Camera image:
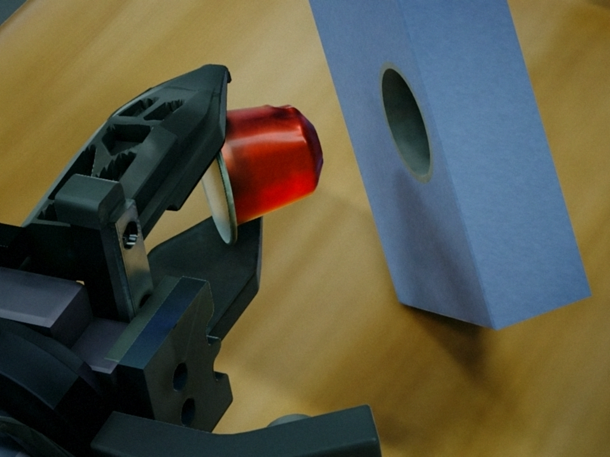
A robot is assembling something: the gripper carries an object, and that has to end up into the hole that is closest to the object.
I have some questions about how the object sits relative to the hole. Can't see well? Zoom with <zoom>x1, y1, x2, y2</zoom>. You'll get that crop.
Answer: <zoom>140, 0, 480, 340</zoom>
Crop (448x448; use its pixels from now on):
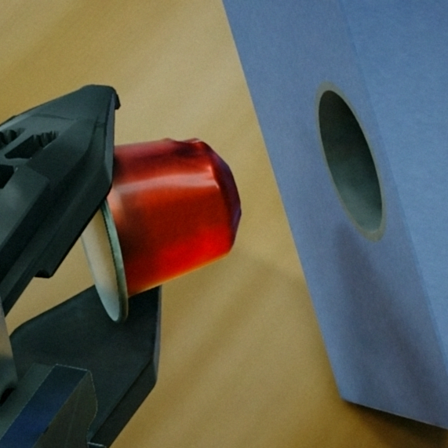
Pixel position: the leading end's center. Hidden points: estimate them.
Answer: x=232, y=191
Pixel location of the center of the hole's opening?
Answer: x=349, y=161
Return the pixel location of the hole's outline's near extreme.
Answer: x=371, y=154
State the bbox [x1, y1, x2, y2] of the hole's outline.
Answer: [318, 90, 382, 232]
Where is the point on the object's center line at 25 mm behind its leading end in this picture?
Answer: x=103, y=224
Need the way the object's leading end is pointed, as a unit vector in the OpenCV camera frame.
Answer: [0.95, -0.25, 0.17]
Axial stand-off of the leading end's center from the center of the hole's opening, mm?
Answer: 19.6 mm
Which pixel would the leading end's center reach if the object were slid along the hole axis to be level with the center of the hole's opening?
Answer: x=328, y=159
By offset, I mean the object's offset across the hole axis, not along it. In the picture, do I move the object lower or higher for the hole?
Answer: Move it lower in the picture.
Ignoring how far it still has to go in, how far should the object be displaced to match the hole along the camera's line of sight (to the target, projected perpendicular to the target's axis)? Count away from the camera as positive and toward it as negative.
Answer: -12.3 mm
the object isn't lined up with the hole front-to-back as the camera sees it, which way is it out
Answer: back, away from the camera
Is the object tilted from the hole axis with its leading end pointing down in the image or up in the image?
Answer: down
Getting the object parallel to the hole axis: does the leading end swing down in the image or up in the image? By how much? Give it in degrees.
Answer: up, 4 degrees
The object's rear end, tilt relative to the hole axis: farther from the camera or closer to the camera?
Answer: farther
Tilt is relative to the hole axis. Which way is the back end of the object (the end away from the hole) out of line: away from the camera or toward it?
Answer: Away from the camera
